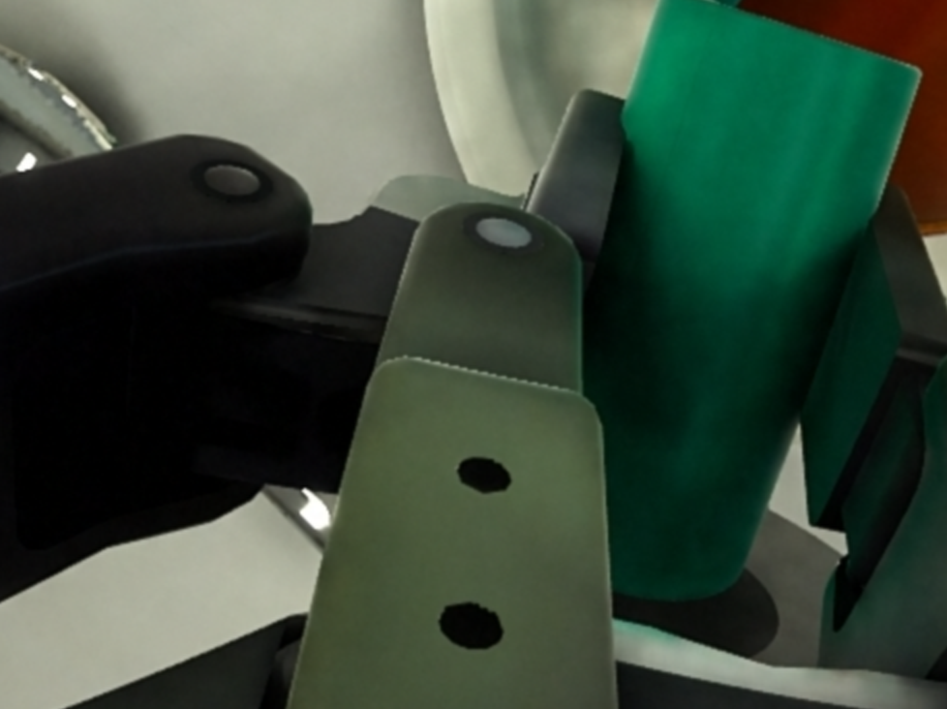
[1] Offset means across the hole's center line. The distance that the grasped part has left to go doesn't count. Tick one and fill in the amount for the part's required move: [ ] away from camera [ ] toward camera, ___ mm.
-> Toward camera, 1 mm

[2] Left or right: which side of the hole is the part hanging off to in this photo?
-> left

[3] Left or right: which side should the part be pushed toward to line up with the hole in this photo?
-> right
